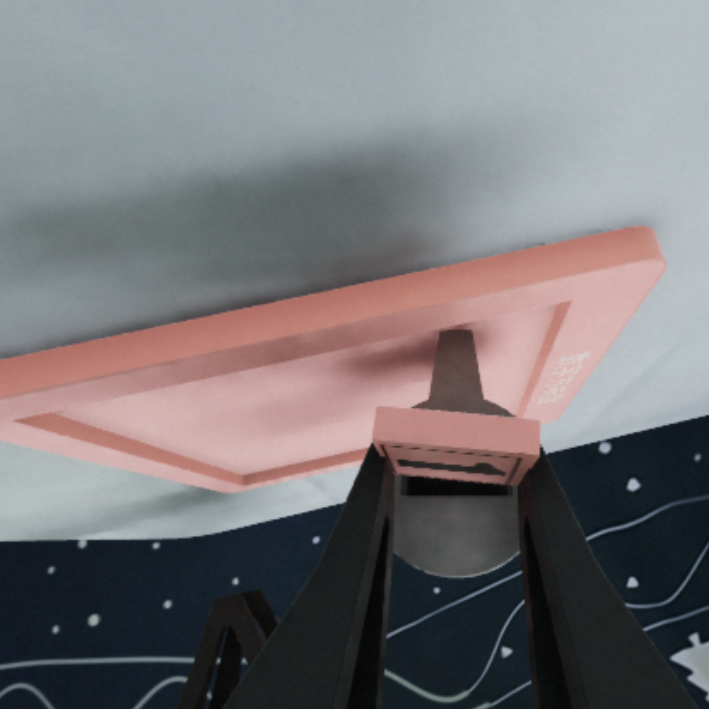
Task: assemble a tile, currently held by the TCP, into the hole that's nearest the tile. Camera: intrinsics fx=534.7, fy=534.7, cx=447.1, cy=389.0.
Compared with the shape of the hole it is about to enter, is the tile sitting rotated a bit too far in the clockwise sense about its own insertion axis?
Yes

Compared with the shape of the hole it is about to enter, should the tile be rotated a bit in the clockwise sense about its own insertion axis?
No

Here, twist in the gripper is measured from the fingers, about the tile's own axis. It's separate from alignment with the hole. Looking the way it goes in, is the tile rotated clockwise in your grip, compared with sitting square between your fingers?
Yes

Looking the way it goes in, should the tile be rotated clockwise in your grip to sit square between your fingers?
No

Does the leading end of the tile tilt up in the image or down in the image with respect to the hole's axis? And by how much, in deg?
Down, 4 deg

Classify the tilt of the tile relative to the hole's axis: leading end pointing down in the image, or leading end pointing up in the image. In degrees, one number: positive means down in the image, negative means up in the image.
4
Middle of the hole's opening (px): (456, 481)
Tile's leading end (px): (456, 465)
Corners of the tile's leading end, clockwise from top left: (393, 445), (521, 457), (520, 486), (389, 474)
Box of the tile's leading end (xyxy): [389, 445, 521, 486]
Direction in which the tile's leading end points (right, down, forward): [0.01, 0.35, 0.94]

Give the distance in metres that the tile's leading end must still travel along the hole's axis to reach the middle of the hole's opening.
Unclear when looking along the axis: probably 0.018 to 0.034 m. A look from the side would settle it.
